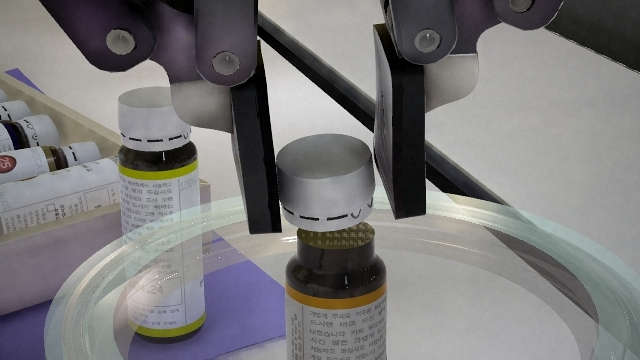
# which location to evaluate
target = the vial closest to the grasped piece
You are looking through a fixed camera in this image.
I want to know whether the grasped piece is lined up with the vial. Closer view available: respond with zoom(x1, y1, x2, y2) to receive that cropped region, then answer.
zoom(200, 100, 420, 320)
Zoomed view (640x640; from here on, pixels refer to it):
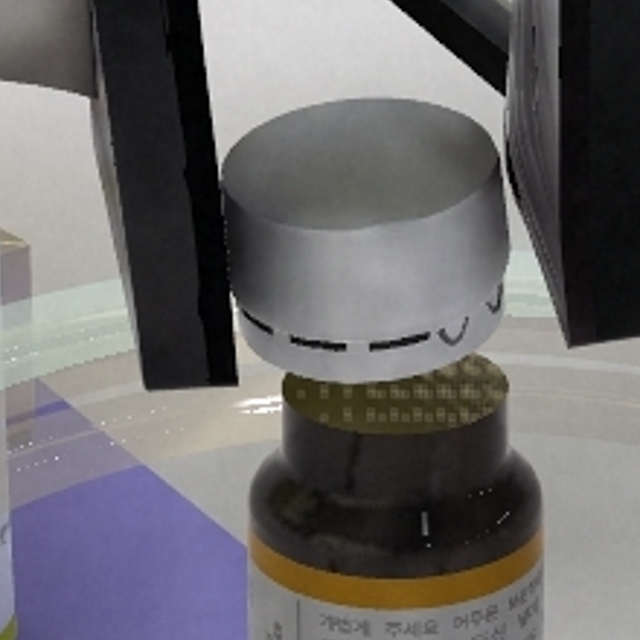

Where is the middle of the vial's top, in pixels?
(394, 385)

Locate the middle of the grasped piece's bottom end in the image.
(371, 312)

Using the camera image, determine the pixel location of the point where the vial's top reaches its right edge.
(509, 384)

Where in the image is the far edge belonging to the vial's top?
(394, 338)

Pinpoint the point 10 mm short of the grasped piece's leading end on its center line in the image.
(362, 199)

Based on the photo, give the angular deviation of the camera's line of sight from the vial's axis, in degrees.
65

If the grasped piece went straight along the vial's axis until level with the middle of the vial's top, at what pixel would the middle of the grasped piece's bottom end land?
(372, 415)

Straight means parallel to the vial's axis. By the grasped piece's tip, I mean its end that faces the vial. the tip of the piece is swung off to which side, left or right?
right

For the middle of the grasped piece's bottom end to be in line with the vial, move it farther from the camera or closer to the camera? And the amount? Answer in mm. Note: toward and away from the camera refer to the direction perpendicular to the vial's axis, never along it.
5.6 mm farther

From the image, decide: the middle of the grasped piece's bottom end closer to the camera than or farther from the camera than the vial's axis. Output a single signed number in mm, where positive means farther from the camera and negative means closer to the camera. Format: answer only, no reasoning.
-5.6

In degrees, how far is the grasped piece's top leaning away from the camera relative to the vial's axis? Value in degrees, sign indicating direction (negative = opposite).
-8

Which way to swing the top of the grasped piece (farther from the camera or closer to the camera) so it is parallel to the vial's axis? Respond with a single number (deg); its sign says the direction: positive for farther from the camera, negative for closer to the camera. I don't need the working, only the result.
8

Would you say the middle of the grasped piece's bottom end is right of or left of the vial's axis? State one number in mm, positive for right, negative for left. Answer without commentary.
-1.8

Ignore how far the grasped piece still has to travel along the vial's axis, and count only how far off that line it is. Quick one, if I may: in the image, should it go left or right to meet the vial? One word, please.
right
